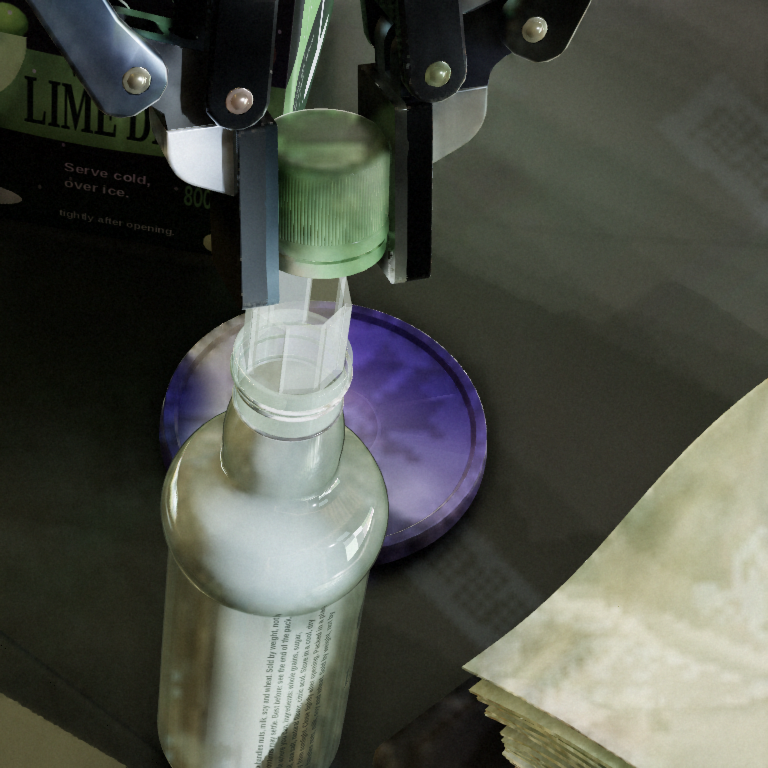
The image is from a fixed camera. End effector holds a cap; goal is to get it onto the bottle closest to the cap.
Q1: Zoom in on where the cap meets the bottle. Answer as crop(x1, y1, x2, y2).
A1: crop(120, 70, 450, 400)
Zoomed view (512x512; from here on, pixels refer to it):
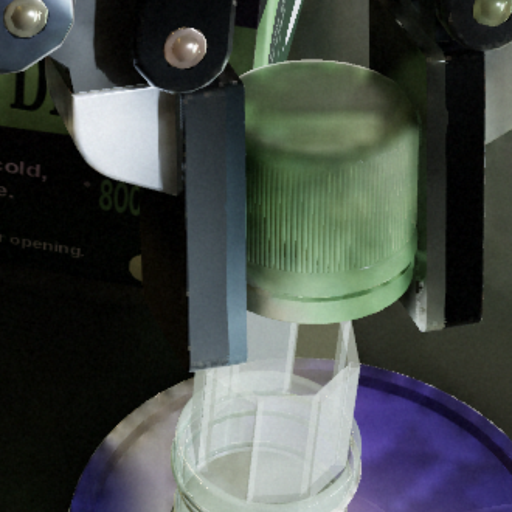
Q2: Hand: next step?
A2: Swing the cap's top 5° right and 14° toward the camera, pivoting on its lower end. Shift the cap 2.8 mm left. Then push it straight on.
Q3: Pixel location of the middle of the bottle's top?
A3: (279, 346)
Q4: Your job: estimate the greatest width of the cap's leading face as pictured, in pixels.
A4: 204 px
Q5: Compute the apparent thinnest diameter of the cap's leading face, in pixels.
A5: 109 px
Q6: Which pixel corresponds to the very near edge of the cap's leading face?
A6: (303, 325)
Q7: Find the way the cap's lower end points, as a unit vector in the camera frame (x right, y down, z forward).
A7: [-0.03, 0.81, 0.58]
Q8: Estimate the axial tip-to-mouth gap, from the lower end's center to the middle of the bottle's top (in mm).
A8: 12.9 mm
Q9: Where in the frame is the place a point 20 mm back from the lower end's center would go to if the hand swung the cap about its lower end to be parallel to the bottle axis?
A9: (326, 153)
